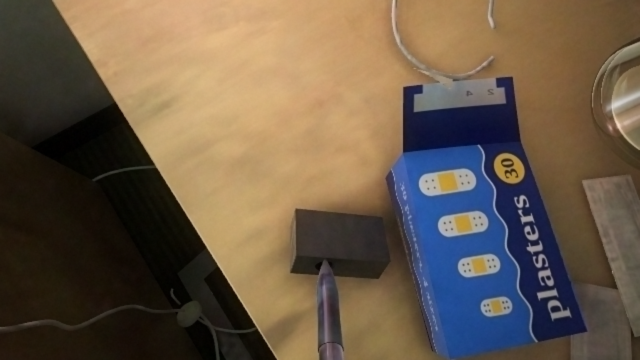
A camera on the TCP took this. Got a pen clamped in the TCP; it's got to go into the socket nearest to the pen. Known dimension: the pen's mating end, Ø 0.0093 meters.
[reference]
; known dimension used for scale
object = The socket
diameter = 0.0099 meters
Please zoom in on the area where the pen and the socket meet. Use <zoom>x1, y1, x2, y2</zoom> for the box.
<zoom>270, 210, 390, 330</zoom>
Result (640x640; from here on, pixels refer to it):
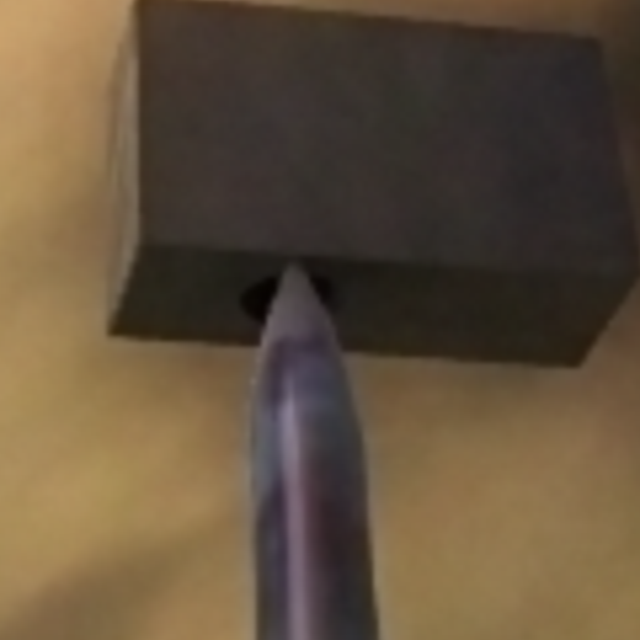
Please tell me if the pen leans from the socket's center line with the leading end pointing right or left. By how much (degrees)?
0 degrees
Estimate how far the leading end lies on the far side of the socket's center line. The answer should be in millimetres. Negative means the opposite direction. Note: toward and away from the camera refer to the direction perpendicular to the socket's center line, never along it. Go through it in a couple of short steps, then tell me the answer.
Leading end at (294, 269), socket at (292, 300)
Gap along the axis ≈ 0.8 mm
Pushed straight in, it lands at (294, 262)
Its miss has a component of 38.4 px closer to the camera
Scale that way ≈ 5.45 px/mm
Offset = 38.4 / 5.45 = 7.0 mm
So: -7.0
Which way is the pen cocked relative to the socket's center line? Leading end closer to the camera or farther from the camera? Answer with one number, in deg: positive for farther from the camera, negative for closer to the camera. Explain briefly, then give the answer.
If it were straight, the pen would be seen about 60° from end-on
It's seen about 42° from end-on
Its tail end leans 60 - 42 = 18° closer to the camera, so its leading end points farther from the camera
So: 18
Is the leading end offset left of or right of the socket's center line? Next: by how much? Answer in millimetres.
0.4 mm right
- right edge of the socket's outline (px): (345, 297)
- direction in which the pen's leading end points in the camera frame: [-0.03, -0.52, 0.85]
